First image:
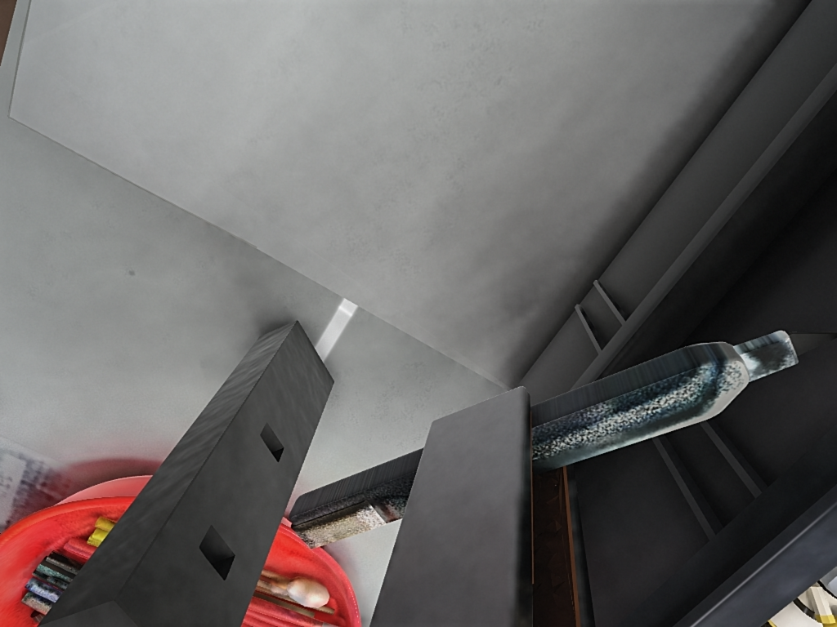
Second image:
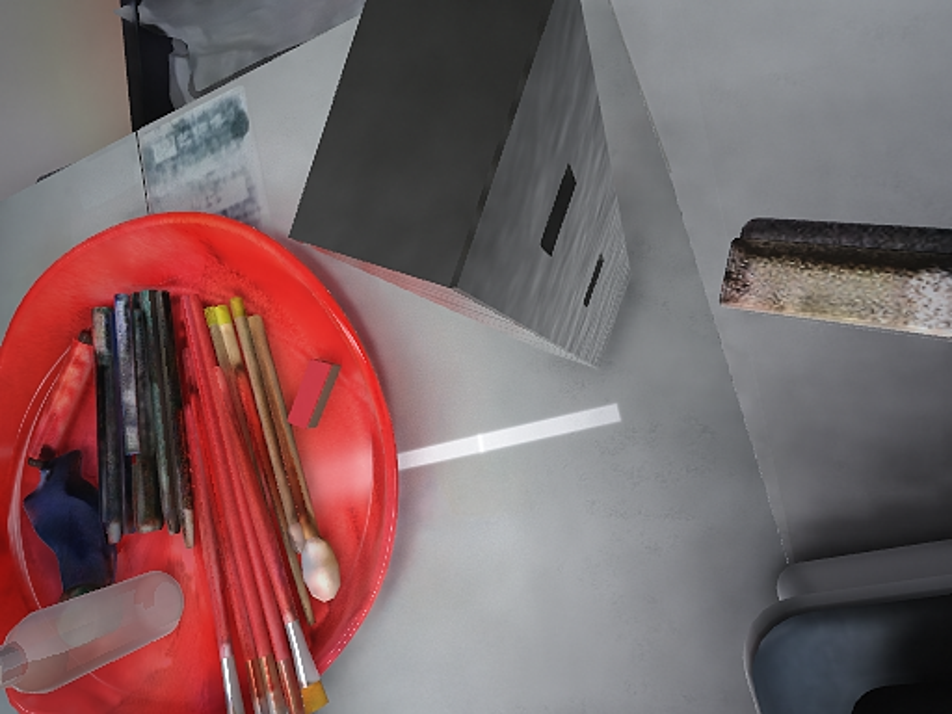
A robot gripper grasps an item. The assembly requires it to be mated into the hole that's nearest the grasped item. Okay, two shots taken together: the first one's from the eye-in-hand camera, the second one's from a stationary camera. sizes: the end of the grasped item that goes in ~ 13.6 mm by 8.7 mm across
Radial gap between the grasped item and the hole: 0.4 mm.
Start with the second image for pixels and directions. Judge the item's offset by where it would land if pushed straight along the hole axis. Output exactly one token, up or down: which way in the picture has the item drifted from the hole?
down

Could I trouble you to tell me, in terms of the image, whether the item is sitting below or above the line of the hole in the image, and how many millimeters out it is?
Below, 2 mm

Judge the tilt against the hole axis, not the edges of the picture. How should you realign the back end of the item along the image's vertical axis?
Tilt it down

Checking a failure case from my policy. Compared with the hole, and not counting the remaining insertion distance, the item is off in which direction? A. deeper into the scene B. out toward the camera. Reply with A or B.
A

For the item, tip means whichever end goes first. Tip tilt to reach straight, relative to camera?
7° toward the camera.
